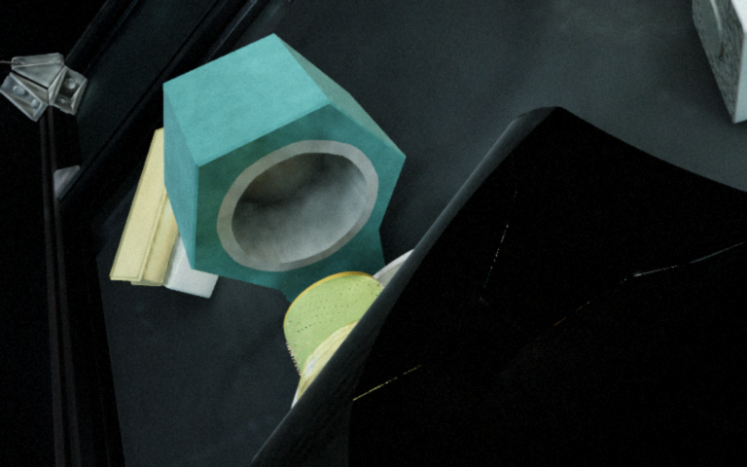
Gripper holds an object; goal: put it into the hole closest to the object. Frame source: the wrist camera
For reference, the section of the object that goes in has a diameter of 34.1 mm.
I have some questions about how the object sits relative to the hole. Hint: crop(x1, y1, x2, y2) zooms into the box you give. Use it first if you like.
crop(190, 60, 500, 370)
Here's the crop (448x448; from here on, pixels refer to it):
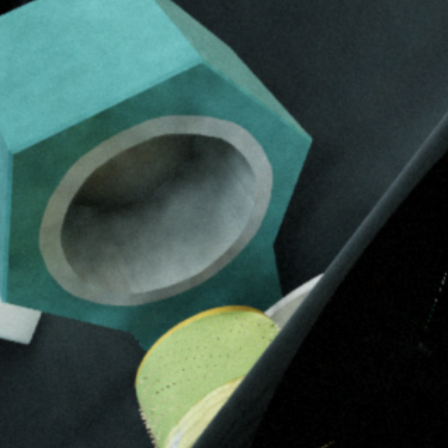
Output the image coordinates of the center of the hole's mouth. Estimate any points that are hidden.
[164, 219]
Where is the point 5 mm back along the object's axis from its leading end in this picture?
[220, 384]
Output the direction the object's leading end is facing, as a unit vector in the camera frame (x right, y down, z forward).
[-0.44, -0.61, 0.66]
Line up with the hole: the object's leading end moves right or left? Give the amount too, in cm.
right, 0.51 cm
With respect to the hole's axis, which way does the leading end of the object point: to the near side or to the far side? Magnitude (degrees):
far side, 4.8°
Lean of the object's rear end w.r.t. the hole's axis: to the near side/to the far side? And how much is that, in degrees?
near side, 4.8°
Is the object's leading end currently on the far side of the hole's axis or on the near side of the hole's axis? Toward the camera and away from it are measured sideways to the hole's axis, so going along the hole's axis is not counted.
far side
